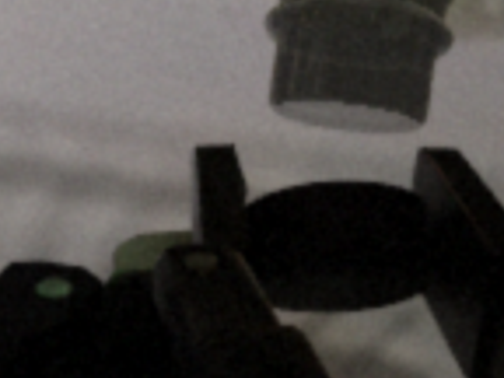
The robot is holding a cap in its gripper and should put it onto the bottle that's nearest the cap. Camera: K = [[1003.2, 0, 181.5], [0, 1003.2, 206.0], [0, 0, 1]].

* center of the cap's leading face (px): (331, 215)
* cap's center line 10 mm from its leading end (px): (335, 274)
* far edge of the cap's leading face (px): (331, 244)
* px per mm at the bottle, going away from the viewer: 1.2
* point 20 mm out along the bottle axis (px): (325, 245)
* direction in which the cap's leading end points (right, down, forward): [-0.01, -0.93, 0.36]
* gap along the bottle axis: 14 mm
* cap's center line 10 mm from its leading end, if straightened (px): (322, 276)
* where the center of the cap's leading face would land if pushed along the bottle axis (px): (344, 128)
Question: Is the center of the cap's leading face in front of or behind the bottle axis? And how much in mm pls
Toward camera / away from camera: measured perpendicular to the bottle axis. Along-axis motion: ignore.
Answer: Unclear from this view: somewhere between 2 mm behind and 15 mm behind. I'd look again from closer, or from another side.
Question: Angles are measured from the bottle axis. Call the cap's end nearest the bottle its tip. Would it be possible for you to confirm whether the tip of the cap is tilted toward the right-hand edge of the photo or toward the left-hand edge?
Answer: It is tilted toward the left-hand edge.
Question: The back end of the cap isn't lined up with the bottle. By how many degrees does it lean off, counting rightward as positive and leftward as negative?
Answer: +12°
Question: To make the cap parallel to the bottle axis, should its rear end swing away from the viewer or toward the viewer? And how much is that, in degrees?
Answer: 15 degrees away
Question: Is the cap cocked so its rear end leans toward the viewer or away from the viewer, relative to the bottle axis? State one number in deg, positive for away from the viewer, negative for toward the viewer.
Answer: -15
